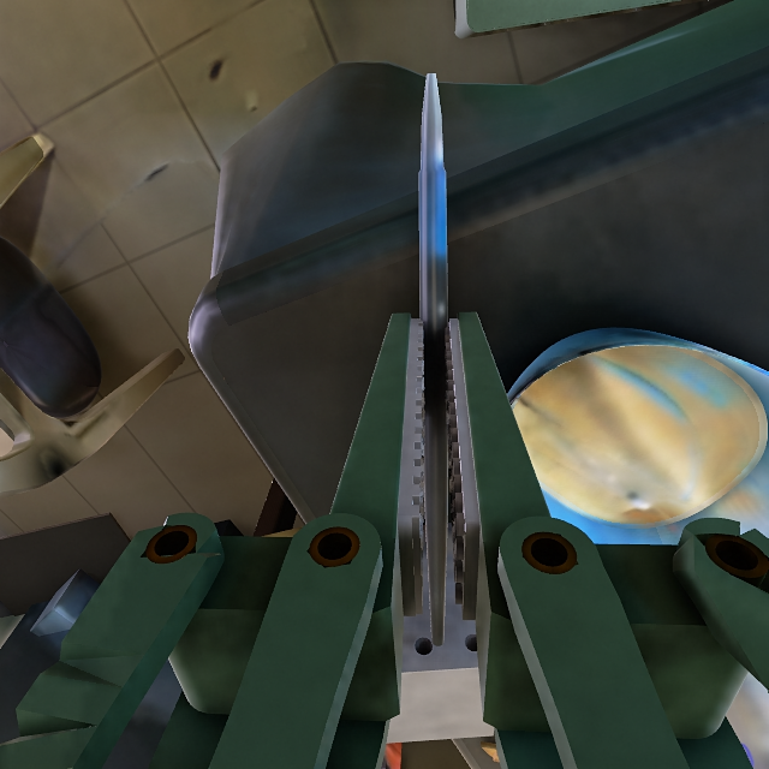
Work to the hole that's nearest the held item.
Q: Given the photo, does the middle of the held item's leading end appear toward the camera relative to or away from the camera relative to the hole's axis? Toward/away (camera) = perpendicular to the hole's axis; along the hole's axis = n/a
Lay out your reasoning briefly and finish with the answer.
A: Leading end at (437, 643), hole at (423, 646)
Gap along the axis ≈ 5.6 mm
Pushed straight in, it lands at (437, 653)
Its miss has a component of 6.5 px toward the camera
Scale that way ≈ 2.96 px/mm
Offset = 6.5 / 2.96 = 2.2 mm
Answer: toward
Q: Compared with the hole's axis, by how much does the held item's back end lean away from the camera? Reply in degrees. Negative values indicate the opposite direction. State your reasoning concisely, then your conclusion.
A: If it were straight, the held item would be seen about 32° from end-on
It's seen about 43° from end-on
Its back end leans 43 - 32 = 11° away from the camera, so its leading end points toward the camera
Answer: 11
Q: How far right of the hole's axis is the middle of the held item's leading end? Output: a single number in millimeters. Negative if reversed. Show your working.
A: Leading end at (437, 643), hole at (423, 646)
Gap along the axis ≈ 5.6 mm
Pushed straight in, it lands at (437, 653)
Its miss has a component of 14.0 px right
Scale that way ≈ 3.11 px/mm
Offset = 14.0 / 3.11 = 4.5 mm
Answer: 4.5
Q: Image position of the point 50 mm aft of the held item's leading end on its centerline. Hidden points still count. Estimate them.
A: (436, 509)
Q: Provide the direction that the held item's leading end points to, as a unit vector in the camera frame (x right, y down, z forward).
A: [0.05, 0.93, 0.36]
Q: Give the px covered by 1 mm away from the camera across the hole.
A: 2.9
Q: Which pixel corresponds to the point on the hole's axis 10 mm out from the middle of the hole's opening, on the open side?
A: (423, 627)
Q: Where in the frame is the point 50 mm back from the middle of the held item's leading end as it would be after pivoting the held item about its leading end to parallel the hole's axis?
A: (440, 532)
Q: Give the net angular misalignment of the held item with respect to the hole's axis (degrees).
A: 11 degrees
